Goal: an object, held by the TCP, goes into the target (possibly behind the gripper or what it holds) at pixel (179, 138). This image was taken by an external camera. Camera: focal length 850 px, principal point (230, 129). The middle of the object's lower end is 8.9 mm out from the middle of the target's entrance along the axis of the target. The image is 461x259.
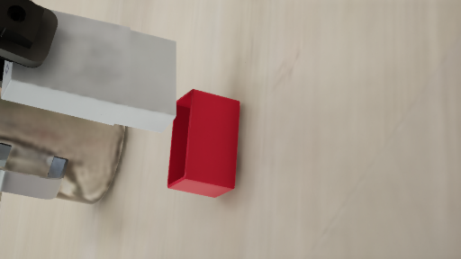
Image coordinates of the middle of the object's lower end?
(168, 86)
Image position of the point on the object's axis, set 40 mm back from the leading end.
(69, 64)
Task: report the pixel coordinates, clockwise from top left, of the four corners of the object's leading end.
(176, 40), (176, 116), (160, 134), (161, 59)
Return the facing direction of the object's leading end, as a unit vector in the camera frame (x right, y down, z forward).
[0.89, 0.19, 0.41]
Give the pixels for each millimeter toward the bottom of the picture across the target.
2.5
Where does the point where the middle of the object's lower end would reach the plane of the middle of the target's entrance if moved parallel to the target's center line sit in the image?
(189, 92)
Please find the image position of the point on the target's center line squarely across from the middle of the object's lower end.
(158, 133)
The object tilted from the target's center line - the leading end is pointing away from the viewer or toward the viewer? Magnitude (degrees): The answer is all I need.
Toward, 1 degree
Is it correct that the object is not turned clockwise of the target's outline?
Yes
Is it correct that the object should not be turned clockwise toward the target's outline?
No
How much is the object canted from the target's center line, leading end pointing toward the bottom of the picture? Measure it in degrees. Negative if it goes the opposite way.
-2
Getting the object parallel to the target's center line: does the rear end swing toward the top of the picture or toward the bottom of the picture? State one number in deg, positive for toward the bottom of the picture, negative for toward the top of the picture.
-2
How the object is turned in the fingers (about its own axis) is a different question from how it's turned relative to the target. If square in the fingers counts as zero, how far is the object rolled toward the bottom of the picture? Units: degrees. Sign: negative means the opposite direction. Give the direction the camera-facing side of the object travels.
-6
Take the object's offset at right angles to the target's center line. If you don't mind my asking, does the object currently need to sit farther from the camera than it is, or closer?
closer
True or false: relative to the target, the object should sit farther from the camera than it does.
False
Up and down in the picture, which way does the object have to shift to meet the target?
Down
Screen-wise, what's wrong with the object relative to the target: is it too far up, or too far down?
It's too far up on the screen.
